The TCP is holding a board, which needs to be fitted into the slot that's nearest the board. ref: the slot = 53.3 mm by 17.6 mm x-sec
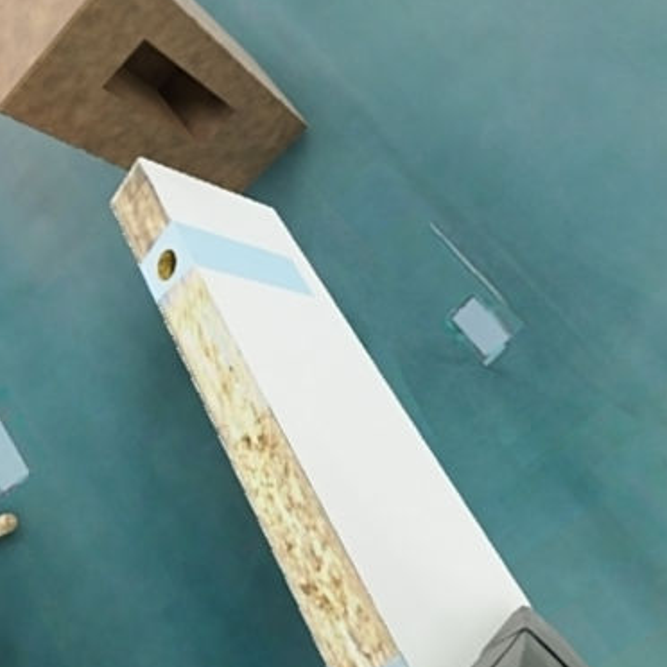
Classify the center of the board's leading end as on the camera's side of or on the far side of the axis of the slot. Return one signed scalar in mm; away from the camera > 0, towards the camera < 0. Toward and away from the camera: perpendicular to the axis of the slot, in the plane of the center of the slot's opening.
+7
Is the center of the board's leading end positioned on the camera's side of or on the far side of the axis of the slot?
Far side
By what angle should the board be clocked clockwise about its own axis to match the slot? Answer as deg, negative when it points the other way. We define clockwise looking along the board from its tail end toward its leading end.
+12
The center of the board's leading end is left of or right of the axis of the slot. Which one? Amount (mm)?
14 mm left
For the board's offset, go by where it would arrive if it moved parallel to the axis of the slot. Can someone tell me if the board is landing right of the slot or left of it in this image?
It's landing left of it.
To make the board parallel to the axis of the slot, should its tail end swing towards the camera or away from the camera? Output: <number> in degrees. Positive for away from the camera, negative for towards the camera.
+16
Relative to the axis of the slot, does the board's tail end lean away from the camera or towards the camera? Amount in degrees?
16° towards
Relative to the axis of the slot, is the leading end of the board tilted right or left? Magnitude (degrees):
5° right
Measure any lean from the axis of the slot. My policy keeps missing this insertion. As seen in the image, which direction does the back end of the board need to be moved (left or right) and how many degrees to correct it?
Right, 5 degrees
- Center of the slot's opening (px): [176, 100]
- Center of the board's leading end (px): [197, 206]
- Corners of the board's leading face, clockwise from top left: [139, 157], [272, 209], [244, 245], [110, 203]
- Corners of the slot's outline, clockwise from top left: [144, 38], [236, 110], [201, 148], [101, 87]
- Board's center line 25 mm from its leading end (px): [229, 262]
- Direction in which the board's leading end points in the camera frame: [-0.44, -0.75, 0.49]
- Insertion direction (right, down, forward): [-0.58, -0.78, 0.24]
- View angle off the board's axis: 45°
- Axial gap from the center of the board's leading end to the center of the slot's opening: 28 mm
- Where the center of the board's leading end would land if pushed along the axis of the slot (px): [148, 140]
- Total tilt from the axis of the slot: 17°
